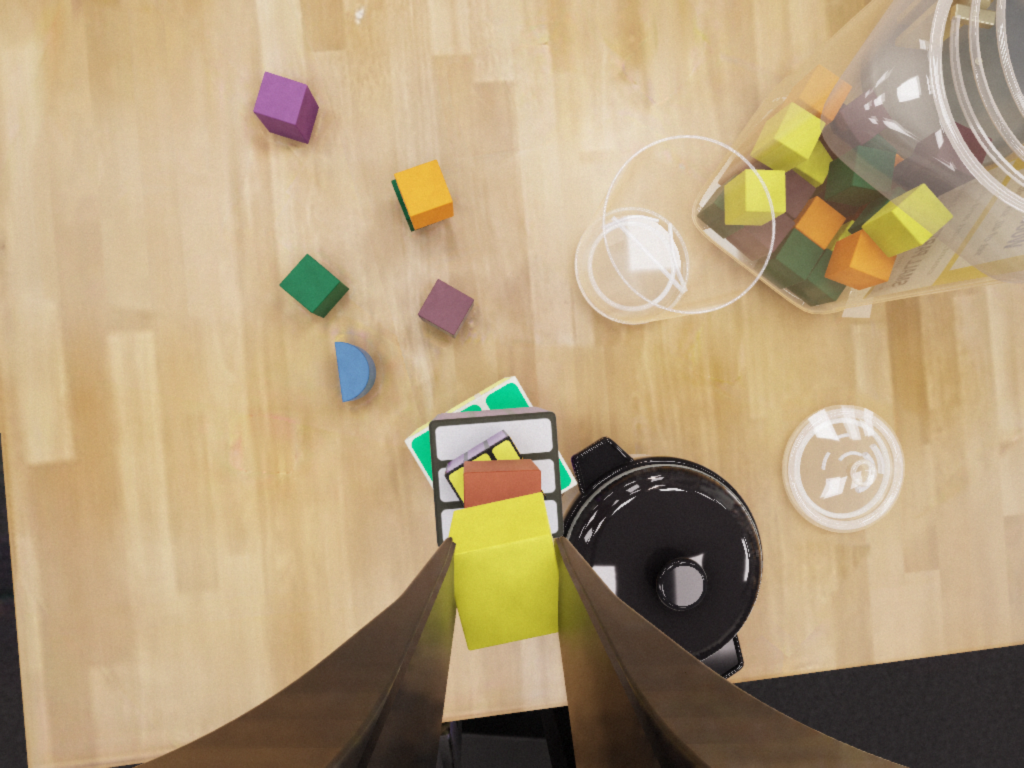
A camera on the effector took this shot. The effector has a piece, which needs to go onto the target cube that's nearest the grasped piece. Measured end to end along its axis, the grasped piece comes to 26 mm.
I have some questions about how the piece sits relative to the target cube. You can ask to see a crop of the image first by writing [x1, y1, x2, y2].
[380, 410, 580, 610]
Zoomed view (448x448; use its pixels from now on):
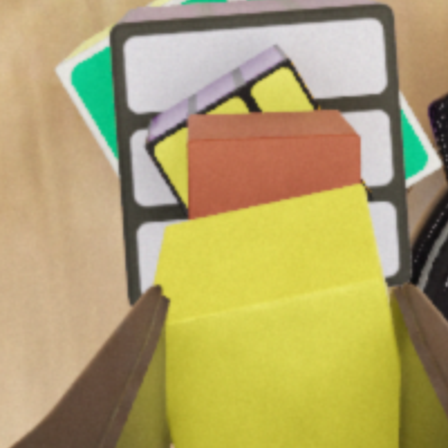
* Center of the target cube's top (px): (276, 224)
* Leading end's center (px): (285, 295)
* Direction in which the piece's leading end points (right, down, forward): [-0.02, -0.19, 0.98]
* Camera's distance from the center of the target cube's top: 17.4 cm
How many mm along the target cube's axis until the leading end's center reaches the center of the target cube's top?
Unclear when looking along the axis: about 17 to 36 mm. A side view would settle it.
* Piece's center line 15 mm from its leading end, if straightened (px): (295, 335)
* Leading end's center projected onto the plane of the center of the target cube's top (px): (273, 248)
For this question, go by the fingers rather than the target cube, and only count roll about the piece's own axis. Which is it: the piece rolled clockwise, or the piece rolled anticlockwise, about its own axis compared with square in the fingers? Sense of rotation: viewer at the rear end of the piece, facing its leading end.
Anticlockwise
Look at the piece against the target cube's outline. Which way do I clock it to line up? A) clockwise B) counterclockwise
A
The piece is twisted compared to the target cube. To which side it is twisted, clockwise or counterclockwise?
Counterclockwise
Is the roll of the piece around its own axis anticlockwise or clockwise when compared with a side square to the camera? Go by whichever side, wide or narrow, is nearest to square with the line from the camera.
Anticlockwise
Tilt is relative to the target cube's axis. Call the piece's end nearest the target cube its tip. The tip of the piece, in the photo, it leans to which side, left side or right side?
right
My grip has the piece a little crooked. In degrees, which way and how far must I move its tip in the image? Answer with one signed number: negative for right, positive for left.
4°
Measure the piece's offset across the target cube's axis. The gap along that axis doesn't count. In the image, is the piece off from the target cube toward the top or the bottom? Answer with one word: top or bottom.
bottom
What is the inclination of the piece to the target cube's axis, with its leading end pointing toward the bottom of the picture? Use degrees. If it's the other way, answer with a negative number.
-11
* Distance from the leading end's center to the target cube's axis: 3.5 mm
